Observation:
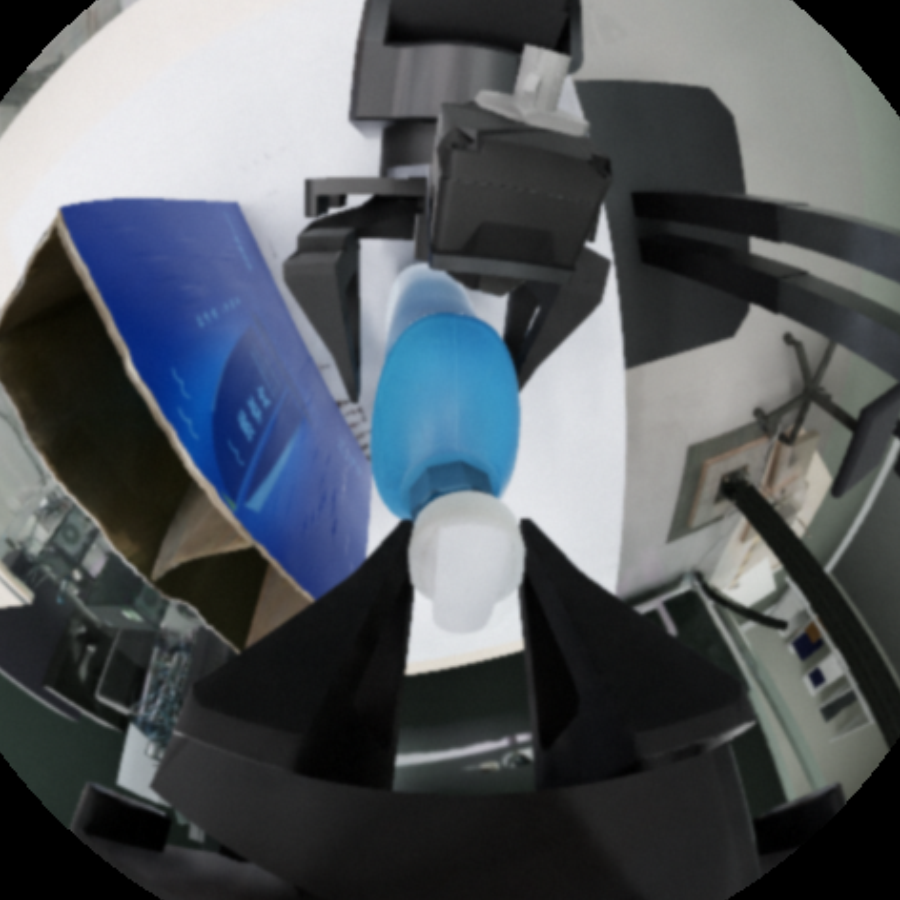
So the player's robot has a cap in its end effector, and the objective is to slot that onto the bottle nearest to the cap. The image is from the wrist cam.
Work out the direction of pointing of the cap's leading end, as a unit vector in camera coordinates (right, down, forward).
[0.04, -0.31, 0.95]
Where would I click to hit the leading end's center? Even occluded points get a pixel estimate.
[466, 537]
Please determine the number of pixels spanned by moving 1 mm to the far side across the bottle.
2.3
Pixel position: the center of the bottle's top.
[455, 517]
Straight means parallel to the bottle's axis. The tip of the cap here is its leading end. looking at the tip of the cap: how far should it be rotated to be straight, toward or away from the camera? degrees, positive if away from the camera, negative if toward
-15°
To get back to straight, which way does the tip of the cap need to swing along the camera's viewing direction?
Toward the camera
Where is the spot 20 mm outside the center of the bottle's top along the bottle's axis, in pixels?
[464, 571]
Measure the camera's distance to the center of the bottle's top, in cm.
11.3 cm
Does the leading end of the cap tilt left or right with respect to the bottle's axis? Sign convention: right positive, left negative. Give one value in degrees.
6
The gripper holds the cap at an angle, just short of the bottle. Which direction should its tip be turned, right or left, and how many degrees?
Left, 6 degrees
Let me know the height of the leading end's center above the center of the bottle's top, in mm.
4.9
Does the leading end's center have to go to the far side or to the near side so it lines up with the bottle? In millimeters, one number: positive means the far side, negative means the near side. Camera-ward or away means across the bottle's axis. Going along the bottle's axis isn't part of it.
-4.3
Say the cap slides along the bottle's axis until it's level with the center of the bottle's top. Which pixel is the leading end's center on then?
[463, 525]
